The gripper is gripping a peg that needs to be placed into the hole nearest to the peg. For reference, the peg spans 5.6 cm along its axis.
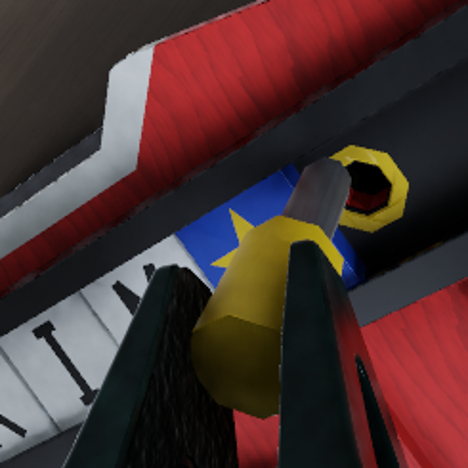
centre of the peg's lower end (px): x=329, y=174
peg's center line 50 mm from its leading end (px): x=257, y=340
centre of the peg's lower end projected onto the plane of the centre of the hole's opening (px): x=339, y=153
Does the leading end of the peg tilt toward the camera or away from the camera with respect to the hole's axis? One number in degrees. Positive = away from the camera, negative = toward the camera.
-6
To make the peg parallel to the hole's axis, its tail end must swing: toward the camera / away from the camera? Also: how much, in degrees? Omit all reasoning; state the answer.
toward, 6°
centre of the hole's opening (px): x=361, y=189
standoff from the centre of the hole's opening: 11.2 mm
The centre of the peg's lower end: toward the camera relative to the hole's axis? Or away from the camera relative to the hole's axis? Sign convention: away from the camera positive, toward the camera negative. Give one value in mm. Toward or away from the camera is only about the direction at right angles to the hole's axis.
-5.3
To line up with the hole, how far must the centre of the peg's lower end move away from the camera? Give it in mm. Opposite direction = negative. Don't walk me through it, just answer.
5.3
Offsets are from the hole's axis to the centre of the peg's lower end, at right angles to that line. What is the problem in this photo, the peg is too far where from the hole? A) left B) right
A
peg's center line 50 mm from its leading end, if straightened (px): x=266, y=308
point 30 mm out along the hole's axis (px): x=336, y=256
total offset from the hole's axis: 8.6 mm
